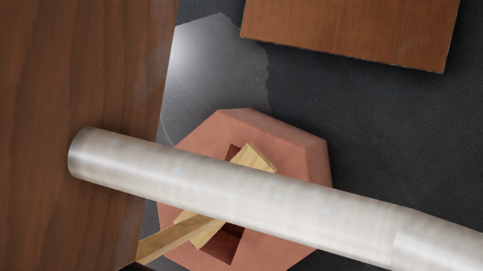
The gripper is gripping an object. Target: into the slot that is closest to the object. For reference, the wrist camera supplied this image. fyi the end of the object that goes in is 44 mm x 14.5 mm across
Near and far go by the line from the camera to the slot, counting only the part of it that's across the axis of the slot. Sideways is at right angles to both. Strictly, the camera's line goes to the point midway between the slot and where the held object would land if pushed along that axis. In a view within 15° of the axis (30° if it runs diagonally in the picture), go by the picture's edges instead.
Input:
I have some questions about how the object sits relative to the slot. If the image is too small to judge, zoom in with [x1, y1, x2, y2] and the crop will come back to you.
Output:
[90, 1, 360, 271]
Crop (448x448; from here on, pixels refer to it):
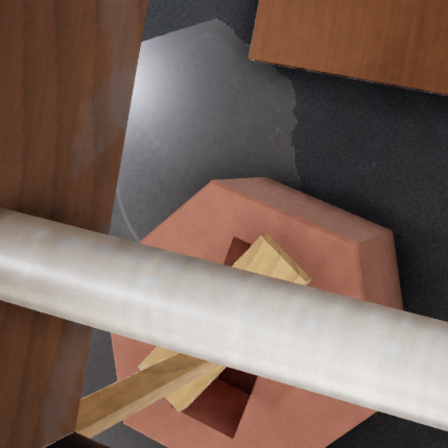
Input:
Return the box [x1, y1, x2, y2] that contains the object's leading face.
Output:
[146, 233, 312, 407]
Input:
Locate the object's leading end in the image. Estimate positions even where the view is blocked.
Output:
(226, 322)
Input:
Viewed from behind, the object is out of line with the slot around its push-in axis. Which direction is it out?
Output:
Clockwise
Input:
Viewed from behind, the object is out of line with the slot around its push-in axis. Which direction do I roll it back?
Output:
Counterclockwise
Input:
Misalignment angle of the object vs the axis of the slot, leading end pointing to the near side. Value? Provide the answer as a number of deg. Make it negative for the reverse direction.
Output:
-2
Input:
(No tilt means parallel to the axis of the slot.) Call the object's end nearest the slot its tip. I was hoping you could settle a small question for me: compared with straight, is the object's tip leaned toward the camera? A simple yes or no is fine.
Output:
No
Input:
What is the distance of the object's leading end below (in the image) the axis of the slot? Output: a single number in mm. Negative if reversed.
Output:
-4
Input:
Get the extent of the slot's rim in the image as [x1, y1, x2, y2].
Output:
[170, 236, 300, 439]
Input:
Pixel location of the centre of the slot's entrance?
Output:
(233, 338)
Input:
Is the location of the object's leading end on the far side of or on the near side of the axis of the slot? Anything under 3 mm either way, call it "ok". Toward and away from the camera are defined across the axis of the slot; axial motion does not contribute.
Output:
Near side
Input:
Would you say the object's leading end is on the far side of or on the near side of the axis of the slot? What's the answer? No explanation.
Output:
Near side
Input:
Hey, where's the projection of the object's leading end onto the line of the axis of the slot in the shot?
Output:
(205, 352)
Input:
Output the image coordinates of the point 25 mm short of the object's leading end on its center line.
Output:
(185, 341)
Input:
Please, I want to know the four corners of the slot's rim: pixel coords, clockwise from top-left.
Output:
(233, 236), (300, 266), (233, 439), (170, 406)
